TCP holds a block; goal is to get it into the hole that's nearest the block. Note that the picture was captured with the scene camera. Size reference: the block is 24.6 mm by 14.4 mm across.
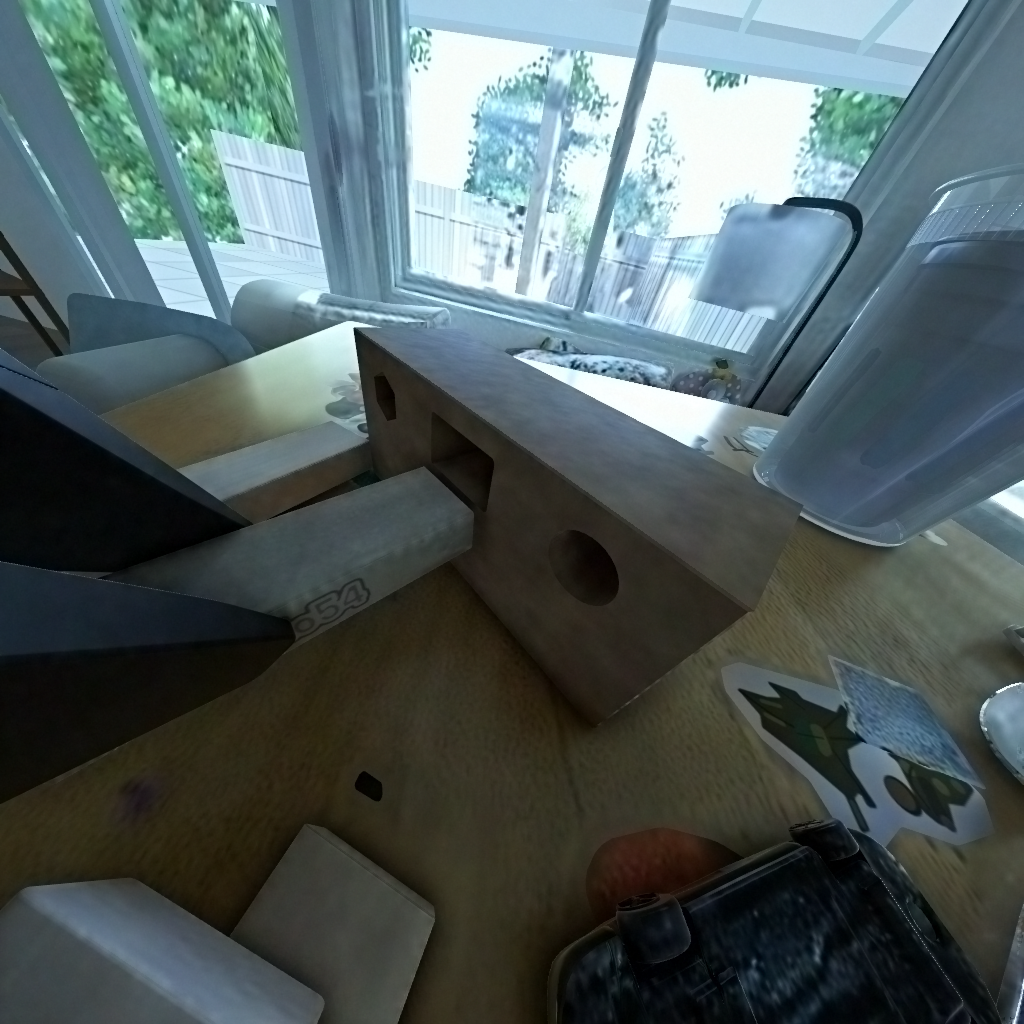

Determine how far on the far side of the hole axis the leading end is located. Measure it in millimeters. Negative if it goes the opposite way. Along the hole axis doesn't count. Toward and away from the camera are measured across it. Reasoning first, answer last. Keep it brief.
Leading end at (447, 506), hole at (458, 461)
Gap along the axis ≈ 3.1 mm
Pushed straight in, it lands at (456, 502)
Its miss has a component of 15.8 px to the far side
Scale that way ≈ 1.74 px/mm
Offset = 15.8 / 1.74 = 9.1 mm
Answer: 9.1
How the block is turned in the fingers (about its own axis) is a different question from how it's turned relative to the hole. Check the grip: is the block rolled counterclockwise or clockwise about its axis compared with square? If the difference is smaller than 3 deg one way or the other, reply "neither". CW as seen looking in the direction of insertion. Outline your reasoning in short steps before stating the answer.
Across its leading end, its midline runs from (424, 484) to (473, 531)
Square in the fingers, that would run from (424, 484) to (473, 532)
So it's rolled about 0°
Answer: neither
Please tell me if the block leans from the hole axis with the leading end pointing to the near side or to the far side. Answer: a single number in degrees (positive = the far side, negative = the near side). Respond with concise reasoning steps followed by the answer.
Leading end at (447, 506)
30 mm back along its center line: (338, 555)
If it were straight, that would be at (336, 550)
The difference has a component of 0.6 px to the far side
At about 0.63 px/mm, that's 0.6 / 0.63 = 1.0 mm
Its rear end leans asin(1.0 / 30) = 2° that way, so its leading end points to the near side
Answer: -2
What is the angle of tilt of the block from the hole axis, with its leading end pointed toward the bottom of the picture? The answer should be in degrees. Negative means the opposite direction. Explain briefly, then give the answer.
Leading end at (447, 506)
30 mm back along its center line: (338, 555)
If it were straight, that would be at (336, 550)
The difference has a component of 6.1 px toward the bottom of the picture
At about 4.33 px/mm, that's 6.1 / 4.33 = 1.4 mm
Its rear end leans asin(1.4 / 30) = 3° that way, so its leading end points toward the top of the picture
Answer: -3
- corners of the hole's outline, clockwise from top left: (431, 410), (495, 460), (485, 514), (431, 462)
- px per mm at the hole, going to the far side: 1.9
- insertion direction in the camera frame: [0.73, -0.35, 0.59]
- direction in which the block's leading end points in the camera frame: [0.73, -0.39, 0.56]
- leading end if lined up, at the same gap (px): (448, 464)
